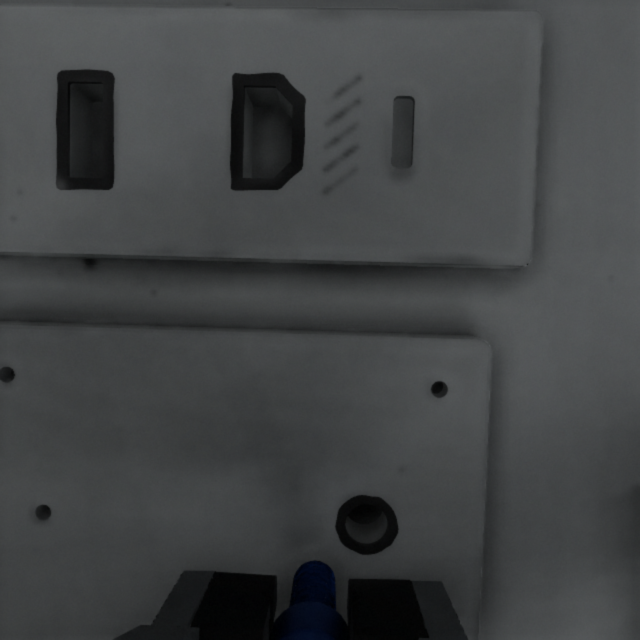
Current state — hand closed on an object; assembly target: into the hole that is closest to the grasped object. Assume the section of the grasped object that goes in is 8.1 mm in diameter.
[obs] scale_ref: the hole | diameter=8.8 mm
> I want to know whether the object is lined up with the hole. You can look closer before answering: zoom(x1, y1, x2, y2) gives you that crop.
zoom(180, 380, 440, 640)
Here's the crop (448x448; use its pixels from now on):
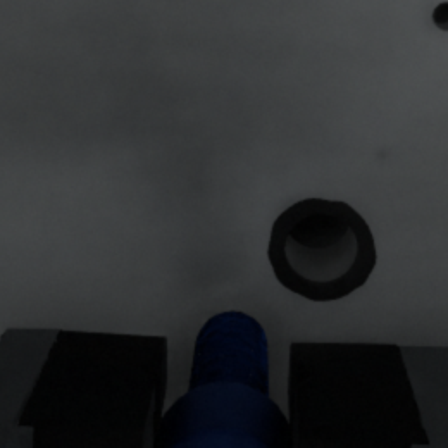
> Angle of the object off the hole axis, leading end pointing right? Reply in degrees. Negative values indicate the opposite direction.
-1
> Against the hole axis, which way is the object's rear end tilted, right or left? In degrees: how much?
1° right
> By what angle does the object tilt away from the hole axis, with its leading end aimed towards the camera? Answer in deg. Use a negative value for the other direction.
-5
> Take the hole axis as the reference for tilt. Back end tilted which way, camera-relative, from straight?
Toward the camera.
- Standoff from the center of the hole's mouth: 7.6 mm
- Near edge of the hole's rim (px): (320, 213)
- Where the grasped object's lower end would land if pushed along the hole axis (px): (234, 310)
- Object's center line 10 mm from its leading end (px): (228, 391)
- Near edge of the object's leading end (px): (230, 307)
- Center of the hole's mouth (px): (321, 250)
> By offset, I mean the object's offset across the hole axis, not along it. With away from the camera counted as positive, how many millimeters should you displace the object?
-7.4 mm
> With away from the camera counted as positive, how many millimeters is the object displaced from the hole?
7.4 mm
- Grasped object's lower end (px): (231, 345)
